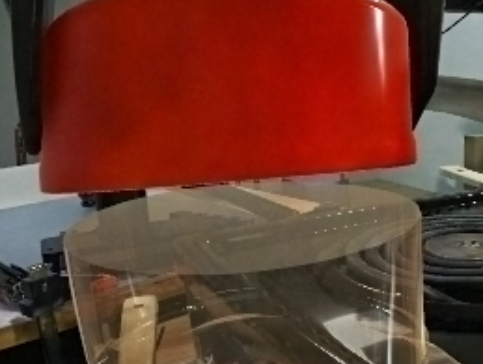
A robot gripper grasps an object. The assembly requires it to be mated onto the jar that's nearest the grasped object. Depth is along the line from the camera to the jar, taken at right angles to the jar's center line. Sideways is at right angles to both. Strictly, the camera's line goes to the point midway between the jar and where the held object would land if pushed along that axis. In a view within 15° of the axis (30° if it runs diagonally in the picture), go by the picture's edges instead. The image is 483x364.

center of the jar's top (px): (240,212)
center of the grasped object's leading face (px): (229,176)
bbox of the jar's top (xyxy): [61, 180, 421, 271]
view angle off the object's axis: 89 degrees
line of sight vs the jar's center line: 77 degrees
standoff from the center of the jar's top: 4.0 mm
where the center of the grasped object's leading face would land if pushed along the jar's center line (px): (230,203)

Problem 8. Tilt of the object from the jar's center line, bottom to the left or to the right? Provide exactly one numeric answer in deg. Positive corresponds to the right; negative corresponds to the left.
1

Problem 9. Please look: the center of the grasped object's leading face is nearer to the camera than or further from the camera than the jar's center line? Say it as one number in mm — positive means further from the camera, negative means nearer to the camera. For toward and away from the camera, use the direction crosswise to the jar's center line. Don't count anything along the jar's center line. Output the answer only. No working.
6.5

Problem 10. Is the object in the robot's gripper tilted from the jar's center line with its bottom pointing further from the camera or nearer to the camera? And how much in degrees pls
nearer, 8 degrees

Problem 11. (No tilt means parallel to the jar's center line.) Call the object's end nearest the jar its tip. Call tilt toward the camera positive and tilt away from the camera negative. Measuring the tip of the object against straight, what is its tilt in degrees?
+8°
